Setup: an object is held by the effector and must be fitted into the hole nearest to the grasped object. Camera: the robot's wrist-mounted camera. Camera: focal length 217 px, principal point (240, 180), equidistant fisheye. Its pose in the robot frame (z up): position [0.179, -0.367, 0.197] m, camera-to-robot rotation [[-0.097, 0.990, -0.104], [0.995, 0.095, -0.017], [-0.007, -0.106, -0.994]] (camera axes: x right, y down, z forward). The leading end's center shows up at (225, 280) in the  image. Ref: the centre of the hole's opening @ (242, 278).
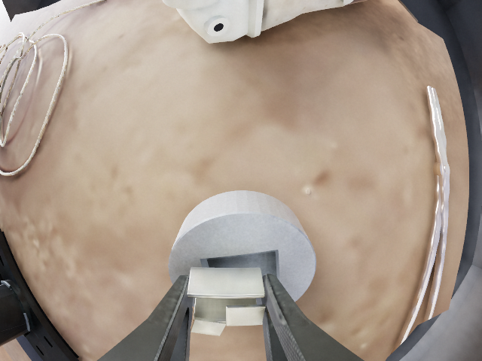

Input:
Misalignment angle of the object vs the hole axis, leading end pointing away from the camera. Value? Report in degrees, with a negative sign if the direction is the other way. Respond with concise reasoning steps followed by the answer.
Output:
If it were straight, the object would be seen about 45° from end-on
It's seen about 53° from end-on
Its back end leans 53 - 45 = 8° farther from the camera, so its leading end points closer to the camera
So: -8
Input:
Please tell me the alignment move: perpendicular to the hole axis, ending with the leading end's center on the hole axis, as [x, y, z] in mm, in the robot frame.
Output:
[-0.4, 8.8, -0.5]
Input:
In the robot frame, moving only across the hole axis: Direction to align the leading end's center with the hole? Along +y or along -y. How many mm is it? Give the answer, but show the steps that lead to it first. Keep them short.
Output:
Move right ≈ 8.8 mm, along [-0.10, 0.99, -0.04]
Move farther from the camera ≈ 0.5 mm, along [0.91, 0.07, -0.41]
y: 8.8 × 0.99 + 0.5 × 0.07 = 8.7 mm
So: +y, 8.7 mm
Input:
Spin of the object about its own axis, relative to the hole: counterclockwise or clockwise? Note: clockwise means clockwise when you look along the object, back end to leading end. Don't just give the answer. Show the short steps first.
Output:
Across its leading end, its midline runs from (193, 280) to (257, 280)
Matched to the hole, that would run from (194, 283) to (257, 277)
So it's rolled about 10° clockwise
So: clockwise
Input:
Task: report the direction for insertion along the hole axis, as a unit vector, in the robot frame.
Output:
[-0.40, -0.07, -0.91]
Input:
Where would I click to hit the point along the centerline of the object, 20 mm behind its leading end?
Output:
(226, 315)
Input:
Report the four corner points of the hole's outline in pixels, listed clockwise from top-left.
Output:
(199, 258), (278, 249), (280, 293), (213, 300)
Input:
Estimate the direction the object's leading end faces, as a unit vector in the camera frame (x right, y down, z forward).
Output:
[-0.06, -0.45, 0.89]
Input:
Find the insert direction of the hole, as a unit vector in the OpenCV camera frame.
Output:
[-0.03, -0.31, 0.95]
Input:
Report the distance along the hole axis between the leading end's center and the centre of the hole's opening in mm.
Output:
2.3 mm
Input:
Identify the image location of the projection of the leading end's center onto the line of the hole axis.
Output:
(243, 281)
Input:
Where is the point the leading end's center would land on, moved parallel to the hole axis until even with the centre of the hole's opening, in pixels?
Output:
(225, 277)
